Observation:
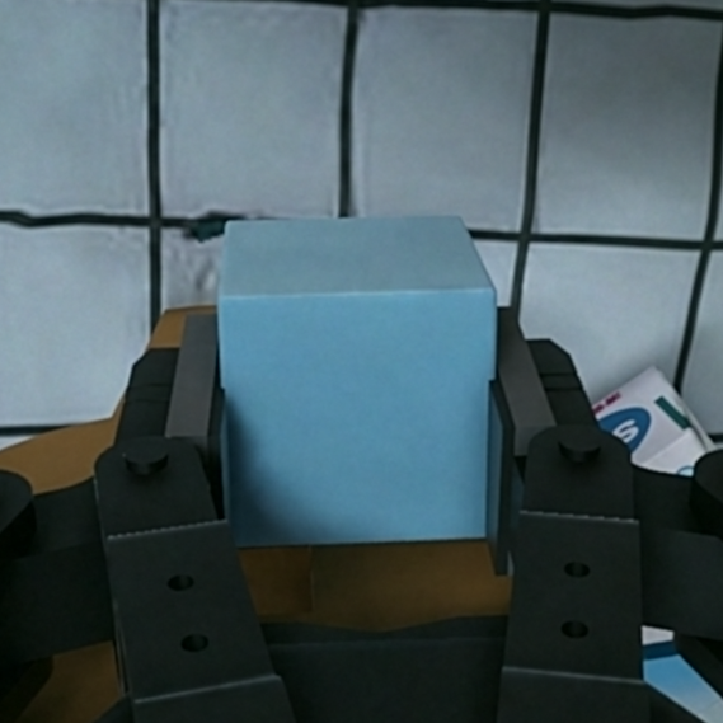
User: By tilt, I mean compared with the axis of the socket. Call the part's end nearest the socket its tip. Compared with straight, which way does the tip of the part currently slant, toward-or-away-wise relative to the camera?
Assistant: Toward the camera

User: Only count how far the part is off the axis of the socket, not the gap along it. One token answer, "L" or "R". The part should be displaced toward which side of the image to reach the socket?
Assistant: L
